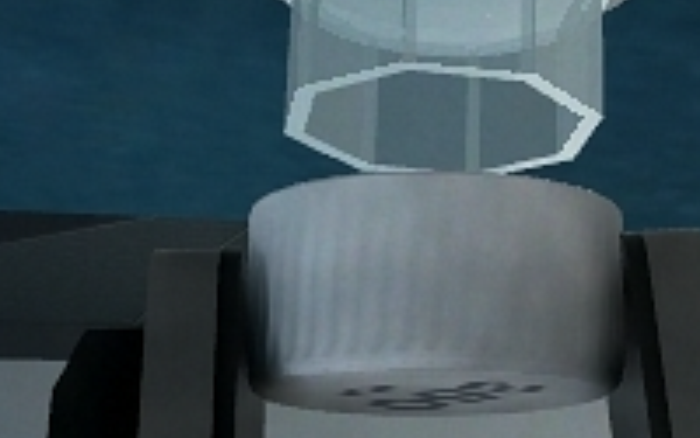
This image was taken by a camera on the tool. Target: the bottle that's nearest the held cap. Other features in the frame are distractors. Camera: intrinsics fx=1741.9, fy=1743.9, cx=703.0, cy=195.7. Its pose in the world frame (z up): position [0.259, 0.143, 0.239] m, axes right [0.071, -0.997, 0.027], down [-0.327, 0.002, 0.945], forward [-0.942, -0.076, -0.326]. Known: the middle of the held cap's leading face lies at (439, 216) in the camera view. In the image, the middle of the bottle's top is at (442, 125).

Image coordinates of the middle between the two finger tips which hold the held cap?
(438, 361)

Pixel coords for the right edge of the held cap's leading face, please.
(621, 218)

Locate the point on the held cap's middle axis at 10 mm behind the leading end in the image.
(437, 339)

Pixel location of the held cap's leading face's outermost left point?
(250, 214)

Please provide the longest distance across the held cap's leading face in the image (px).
372

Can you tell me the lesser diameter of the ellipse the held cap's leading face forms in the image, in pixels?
86

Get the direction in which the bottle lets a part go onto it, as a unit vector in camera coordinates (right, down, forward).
[-0.03, -0.94, 0.33]

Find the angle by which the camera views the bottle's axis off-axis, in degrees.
69

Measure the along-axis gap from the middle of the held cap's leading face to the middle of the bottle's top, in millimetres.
4.0

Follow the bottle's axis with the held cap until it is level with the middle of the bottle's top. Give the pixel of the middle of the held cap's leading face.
(440, 170)

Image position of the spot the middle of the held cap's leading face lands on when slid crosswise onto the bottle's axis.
(441, 174)

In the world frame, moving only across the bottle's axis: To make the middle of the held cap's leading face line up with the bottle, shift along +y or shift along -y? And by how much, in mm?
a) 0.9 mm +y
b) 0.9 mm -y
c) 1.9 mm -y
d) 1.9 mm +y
b

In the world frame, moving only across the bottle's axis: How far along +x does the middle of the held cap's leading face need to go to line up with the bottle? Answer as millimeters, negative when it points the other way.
+10.1

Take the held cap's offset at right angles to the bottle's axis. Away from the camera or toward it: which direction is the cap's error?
Away from the camera.

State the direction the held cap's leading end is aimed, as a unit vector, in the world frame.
[0.09, 0.01, -1.00]

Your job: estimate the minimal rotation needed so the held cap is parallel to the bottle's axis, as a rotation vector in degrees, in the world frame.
[0, 5, 0]

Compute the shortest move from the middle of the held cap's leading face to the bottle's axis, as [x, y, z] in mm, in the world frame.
[10.1, -0.9, 0.0]
